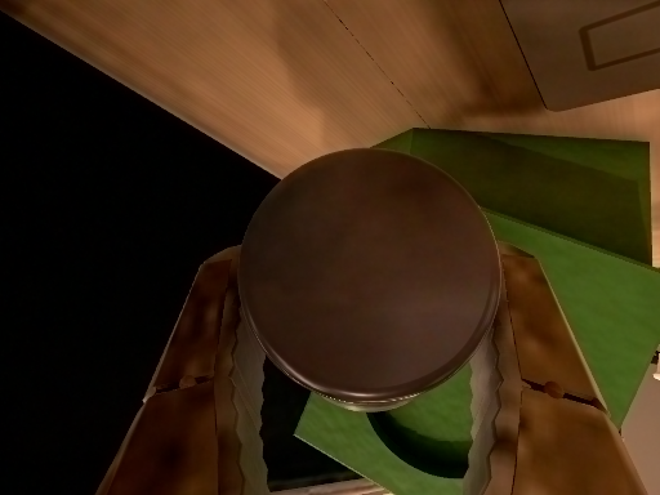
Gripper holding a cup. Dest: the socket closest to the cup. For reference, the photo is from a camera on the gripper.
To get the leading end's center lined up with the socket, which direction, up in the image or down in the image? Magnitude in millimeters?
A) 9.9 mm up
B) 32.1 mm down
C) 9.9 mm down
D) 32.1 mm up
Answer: B
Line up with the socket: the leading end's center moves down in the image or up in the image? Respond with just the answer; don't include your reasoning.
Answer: down
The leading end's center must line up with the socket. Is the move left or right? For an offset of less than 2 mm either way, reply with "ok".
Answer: right
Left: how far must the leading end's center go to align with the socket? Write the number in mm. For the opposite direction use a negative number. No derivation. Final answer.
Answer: -32.6
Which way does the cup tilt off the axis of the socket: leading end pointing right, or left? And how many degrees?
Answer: left, 10°
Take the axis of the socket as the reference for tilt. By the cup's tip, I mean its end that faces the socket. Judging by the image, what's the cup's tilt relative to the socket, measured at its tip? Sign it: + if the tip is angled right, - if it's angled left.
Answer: -10°
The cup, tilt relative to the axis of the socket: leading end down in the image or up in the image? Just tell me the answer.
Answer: down
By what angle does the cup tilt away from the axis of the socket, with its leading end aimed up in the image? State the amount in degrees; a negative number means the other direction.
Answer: -13
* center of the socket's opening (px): (443, 390)
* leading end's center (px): (365, 319)
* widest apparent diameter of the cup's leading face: 174 px
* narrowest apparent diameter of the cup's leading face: 169 px
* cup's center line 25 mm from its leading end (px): (365, 313)
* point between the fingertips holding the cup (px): (363, 270)
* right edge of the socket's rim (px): (538, 398)
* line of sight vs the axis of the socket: 16°
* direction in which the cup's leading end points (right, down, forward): [0.09, 0.28, 0.95]
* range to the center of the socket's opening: 19.0 cm
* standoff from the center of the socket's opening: 14.7 mm
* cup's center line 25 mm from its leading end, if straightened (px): (353, 327)
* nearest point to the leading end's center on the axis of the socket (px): (444, 401)
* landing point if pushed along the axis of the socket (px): (371, 316)
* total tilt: 17°
